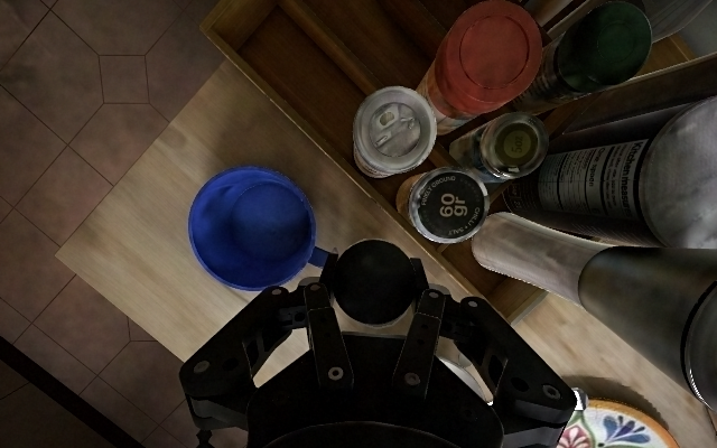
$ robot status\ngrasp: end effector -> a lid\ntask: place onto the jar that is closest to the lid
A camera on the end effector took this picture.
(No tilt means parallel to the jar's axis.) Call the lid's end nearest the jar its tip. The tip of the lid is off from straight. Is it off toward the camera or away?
away
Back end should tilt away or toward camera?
away
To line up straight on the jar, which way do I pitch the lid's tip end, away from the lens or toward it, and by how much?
Toward the lens, 8°
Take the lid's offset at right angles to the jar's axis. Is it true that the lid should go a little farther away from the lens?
Yes
